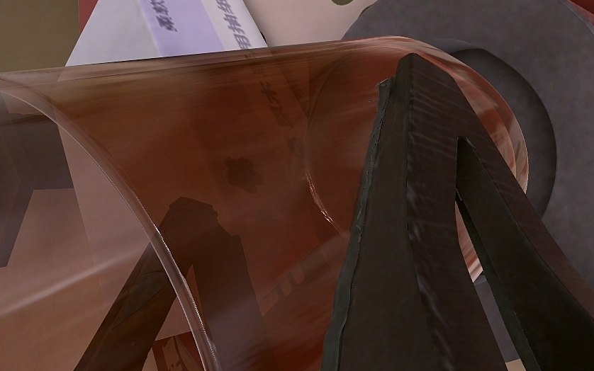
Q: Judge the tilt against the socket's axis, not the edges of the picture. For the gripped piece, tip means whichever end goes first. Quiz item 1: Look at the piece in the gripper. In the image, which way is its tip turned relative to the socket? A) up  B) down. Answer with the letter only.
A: A
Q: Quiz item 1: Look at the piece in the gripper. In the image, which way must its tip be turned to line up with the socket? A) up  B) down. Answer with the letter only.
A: B
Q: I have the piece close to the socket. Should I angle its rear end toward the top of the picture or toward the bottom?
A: Top
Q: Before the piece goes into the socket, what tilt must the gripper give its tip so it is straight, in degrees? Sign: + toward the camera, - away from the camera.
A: +5°
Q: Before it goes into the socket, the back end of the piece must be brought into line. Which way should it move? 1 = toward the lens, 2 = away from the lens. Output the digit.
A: 2
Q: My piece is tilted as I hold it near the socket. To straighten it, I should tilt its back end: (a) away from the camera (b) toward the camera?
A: a
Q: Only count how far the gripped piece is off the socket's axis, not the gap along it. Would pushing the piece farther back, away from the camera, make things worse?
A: Yes
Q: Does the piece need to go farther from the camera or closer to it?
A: Closer to the camera, by 0.7 mm.
